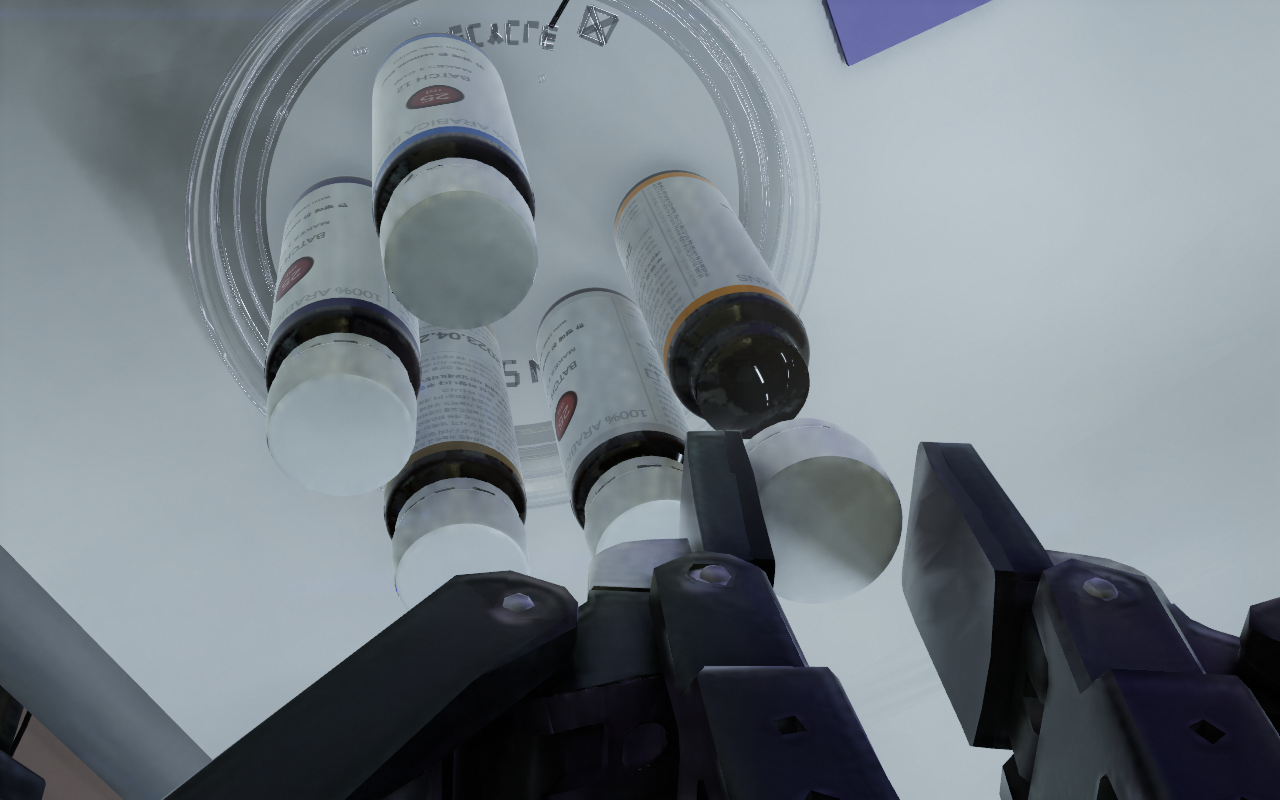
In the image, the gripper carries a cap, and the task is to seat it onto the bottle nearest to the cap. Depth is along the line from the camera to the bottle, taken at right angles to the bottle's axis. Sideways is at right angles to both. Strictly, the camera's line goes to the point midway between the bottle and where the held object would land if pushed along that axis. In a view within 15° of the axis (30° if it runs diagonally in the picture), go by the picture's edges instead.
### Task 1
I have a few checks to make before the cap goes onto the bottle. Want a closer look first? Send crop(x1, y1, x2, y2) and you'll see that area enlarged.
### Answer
crop(540, 200, 950, 610)
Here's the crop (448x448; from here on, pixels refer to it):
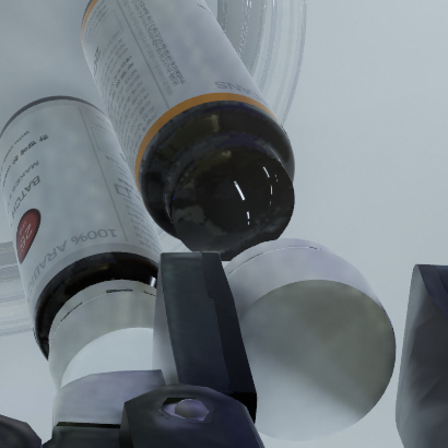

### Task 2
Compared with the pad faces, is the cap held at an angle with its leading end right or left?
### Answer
Left

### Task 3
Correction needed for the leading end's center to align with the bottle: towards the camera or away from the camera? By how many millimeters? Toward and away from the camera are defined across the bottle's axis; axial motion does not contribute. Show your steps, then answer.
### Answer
Leading end at x=282, y=314, bottle at x=234, y=208
Gap along the axis ≈ 32.4 mm
Pushed straight on, it lands at x=220, y=189
Its miss has a component of 22.6 px towards the camera
Scale that way ≈ 5.81 px/mm
Offset = 22.6 / 5.81 = 3.9 mm
Answer: 3.9 mm away

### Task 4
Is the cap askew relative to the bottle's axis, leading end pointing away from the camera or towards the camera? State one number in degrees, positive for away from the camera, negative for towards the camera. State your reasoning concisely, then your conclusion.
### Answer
If it were straight, the cap would be seen about 38° from end-on
It's seen about 28° from end-on
Its rear end leans 38 - 28 = 10° towards the camera, so its leading end points away from the camera
Answer: 10

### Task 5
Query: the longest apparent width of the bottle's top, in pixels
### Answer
127

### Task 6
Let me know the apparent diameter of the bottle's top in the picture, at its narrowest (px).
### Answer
104

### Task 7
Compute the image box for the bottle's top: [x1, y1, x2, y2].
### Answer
[172, 152, 294, 261]

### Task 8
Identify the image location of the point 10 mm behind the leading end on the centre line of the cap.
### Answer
x=301, y=349

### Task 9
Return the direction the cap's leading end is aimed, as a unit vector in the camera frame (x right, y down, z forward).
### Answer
[-0.11, -0.35, 0.93]

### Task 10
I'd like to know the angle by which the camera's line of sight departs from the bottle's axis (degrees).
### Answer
33

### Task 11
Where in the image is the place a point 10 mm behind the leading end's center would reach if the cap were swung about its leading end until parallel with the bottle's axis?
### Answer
x=305, y=361
